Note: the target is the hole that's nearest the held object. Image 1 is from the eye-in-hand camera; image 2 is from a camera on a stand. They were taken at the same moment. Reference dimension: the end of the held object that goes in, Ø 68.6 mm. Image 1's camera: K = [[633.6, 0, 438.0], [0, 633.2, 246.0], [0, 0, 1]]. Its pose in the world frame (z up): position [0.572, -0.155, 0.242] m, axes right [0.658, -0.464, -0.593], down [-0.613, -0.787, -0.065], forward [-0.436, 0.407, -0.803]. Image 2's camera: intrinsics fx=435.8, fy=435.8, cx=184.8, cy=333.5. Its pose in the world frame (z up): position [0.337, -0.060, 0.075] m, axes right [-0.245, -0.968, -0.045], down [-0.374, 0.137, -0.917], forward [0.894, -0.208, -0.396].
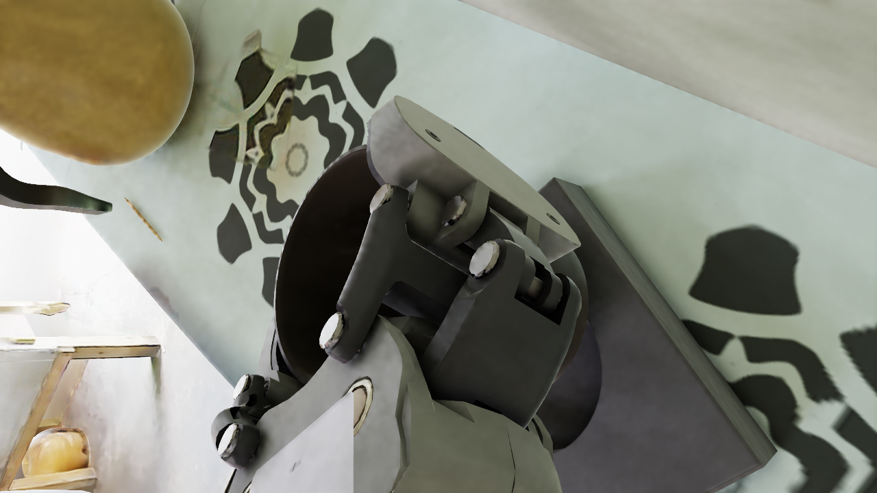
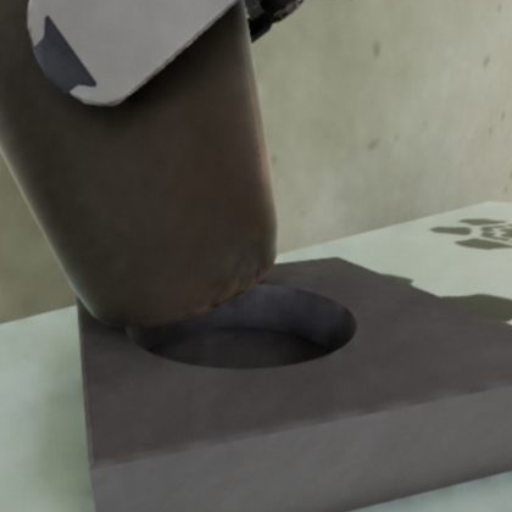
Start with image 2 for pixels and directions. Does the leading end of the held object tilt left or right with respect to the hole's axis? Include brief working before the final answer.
Leading end at [181, 278]
50 mm back along its center line: [129, 118]
If it were straight, that would be at [173, 109]
The difference has a component of 42.3 px left
At about 3.51 px/mm, that's 42.3 / 3.51 = 12.1 mm
Its back end leans asin(12.1 / 50) = 14° that way, so its leading end points right
Answer: Right

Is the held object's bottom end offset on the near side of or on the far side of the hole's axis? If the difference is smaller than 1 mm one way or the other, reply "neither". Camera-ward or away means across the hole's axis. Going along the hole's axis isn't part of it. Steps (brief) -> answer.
Image 2: leading end at [181, 278], hole at [237, 316]
Image 1: leading end at [517, 311], hole at [515, 365]
Let g be the gap along the axis, d the offset away from image 2's camera, and s the offset to the right in image 2
s ≈ -17.6 mm
In image 2 it looks 12.7 mm out along the axis: 0.93 g + 0.36 d + 0.02 s = 12.7
In image 1 it looks -4.5 mm out along the axis: 0.5 g - 0.86 d - 0.1 s = -4.5
Solving: g = 9.2 mm, d = 12.6 mm
Answer: Far side

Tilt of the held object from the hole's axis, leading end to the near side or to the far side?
Far side

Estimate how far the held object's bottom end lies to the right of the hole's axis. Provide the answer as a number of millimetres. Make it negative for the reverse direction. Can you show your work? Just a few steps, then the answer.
Leading end at [181, 278], hole at [237, 316]
Gap along the axis ≈ 9.2 mm
Pushed straight in, it lands at [183, 304]
Its miss has a component of 54.0 px left
Scale that way ≈ 3.06 px/mm
Offset = 54.0 / 3.06 = 17.6 mm
Answer: -17.6
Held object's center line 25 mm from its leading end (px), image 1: [470, 298]
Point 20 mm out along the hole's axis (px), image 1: [487, 370]
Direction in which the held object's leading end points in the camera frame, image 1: [0.72, 0.25, 0.65]
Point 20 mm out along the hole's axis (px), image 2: [237, 252]
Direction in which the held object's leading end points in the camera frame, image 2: [0.29, 0.83, 0.47]
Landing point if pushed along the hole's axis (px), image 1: [529, 311]

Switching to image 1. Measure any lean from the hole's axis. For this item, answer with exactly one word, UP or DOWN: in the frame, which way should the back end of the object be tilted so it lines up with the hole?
DOWN

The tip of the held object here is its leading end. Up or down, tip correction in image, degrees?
Up 12°

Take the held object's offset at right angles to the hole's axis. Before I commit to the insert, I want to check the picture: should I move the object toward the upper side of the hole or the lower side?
Move it toward the lower side in the picture.

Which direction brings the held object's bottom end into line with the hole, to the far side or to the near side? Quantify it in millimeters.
9.0 mm to the far side
